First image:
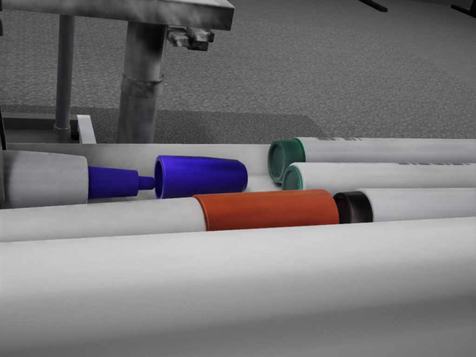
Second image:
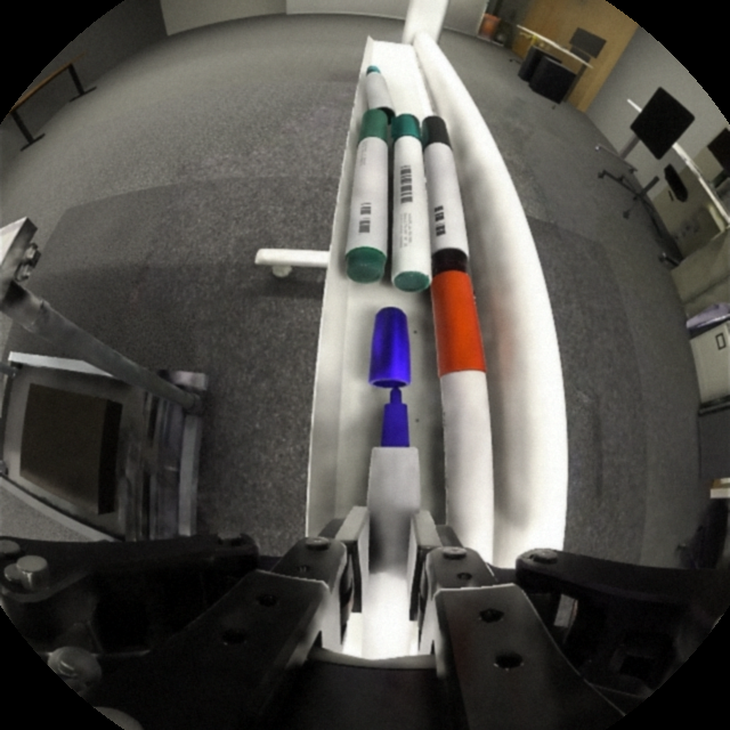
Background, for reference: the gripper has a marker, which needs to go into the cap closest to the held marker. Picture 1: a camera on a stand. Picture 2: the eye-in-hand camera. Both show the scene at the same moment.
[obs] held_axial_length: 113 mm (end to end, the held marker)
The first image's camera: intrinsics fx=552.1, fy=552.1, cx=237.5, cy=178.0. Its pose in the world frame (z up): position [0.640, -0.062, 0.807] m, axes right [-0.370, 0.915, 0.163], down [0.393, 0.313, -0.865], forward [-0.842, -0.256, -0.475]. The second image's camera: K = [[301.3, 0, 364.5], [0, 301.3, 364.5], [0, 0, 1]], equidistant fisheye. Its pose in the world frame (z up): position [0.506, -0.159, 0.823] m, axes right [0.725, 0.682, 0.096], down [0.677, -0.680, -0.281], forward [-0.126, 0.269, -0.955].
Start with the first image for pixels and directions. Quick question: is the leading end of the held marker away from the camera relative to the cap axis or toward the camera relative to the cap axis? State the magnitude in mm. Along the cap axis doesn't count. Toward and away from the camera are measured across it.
Toward, 2 mm
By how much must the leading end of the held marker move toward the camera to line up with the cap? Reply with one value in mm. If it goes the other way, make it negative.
-2
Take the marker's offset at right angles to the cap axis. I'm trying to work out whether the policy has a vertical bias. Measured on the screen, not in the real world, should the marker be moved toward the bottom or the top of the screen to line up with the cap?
Top
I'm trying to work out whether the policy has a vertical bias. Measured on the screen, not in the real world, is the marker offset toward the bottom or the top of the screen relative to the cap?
Bottom
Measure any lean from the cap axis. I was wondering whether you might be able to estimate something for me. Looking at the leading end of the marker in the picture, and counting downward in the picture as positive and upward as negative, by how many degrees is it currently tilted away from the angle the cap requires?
+2°
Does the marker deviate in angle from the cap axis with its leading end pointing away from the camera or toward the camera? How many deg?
Away, 1°
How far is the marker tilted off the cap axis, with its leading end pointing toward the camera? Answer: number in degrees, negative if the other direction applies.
-1
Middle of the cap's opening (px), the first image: (158, 179)
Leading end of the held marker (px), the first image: (158, 183)
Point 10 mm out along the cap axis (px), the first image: (126, 180)
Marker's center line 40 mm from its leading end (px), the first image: (19, 182)
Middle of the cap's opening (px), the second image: (389, 384)
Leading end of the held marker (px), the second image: (395, 385)
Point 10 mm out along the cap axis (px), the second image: (388, 412)
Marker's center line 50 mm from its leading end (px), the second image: (392, 528)
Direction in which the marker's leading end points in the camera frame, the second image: [0.03, -0.95, 0.32]
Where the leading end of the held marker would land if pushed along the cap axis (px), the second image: (396, 384)
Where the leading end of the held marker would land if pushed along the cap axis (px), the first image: (160, 183)
